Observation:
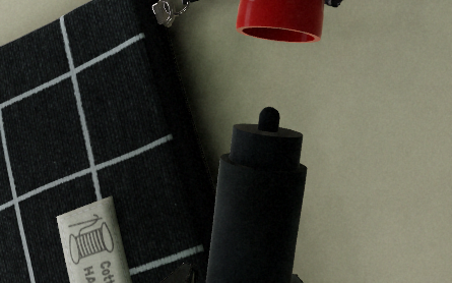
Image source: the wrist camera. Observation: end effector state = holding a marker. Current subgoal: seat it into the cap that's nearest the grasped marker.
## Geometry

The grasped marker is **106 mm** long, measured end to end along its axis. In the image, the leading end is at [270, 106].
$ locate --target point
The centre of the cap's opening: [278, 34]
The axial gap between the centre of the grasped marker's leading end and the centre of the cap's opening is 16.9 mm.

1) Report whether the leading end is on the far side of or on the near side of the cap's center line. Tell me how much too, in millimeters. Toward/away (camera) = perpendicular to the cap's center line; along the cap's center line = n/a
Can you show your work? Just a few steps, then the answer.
Leading end at [270, 106], cap at [278, 34]
Gap along the axis ≈ 16.9 mm
Pushed straight in, it lands at [280, 29]
Its miss has a component of 5.4 px to the near side
Scale that way ≈ 0.75 px/mm
Offset = 5.4 / 0.75 = 7.2 mm
Final answer: near side, 7.2 mm
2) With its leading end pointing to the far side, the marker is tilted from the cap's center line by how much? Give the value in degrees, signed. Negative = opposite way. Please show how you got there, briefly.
If it were straight, the marker would be seen about 87° from end-on
It's seen about 97° from end-on
Its rear end leans 97 - 87 = 10° to the far side, so its leading end points to the near side
Final answer: -10
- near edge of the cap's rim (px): [278, 28]
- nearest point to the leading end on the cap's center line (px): [269, 108]
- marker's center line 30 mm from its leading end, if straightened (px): [253, 247]
